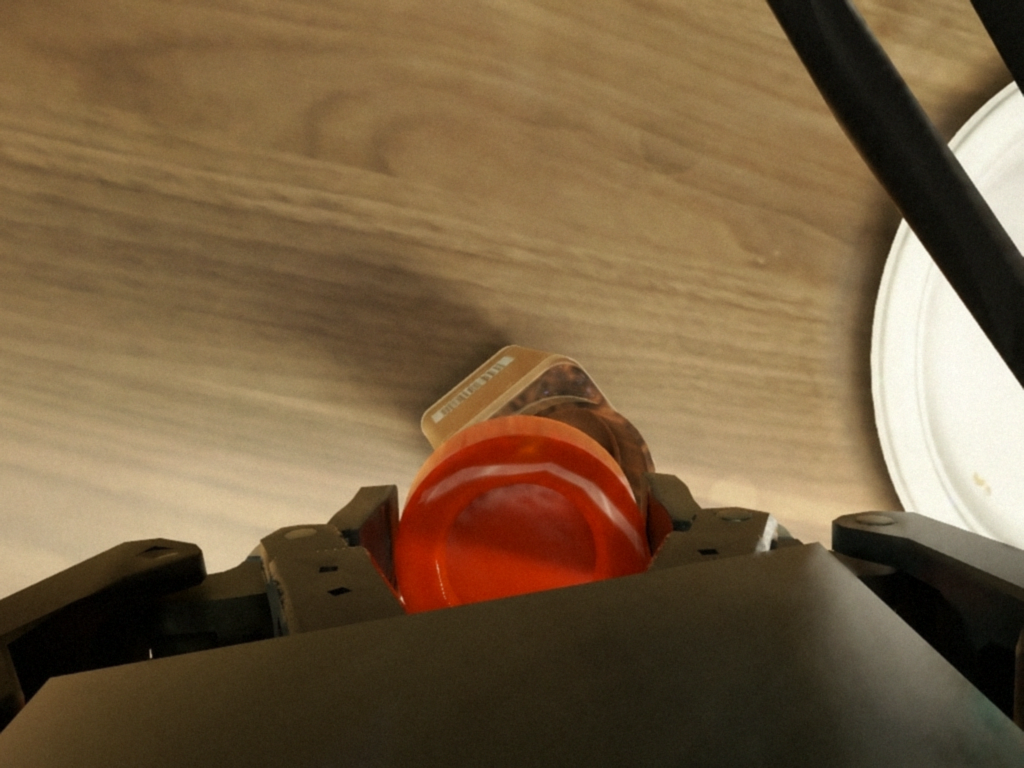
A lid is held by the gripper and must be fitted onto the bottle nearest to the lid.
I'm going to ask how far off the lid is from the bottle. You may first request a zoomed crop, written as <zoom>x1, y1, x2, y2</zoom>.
<zoom>210, 208, 770, 768</zoom>
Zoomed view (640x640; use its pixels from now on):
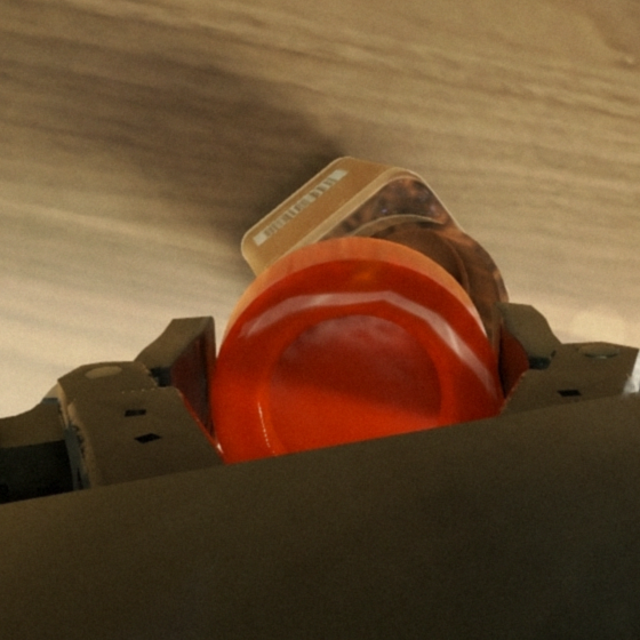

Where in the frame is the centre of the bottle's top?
(418, 314)

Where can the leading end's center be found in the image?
(354, 369)

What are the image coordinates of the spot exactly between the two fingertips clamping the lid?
(355, 366)

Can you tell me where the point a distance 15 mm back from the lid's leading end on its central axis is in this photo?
(355, 400)

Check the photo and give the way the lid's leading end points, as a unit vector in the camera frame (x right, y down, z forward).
[0.00, -0.15, 0.99]

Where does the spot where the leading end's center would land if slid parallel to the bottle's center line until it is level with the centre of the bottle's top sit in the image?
(324, 329)

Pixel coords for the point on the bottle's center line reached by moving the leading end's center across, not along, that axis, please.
(464, 351)

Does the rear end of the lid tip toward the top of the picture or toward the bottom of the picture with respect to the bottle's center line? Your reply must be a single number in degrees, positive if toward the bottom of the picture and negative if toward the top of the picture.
4

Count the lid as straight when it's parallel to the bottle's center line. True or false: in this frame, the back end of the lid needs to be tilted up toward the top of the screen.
True

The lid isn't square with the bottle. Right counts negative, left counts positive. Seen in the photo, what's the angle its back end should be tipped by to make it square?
-10°

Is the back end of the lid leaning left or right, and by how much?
Left, 10°

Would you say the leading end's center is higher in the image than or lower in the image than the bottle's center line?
lower

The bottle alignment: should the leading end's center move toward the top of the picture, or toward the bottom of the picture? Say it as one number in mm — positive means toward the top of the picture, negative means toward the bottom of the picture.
2.3
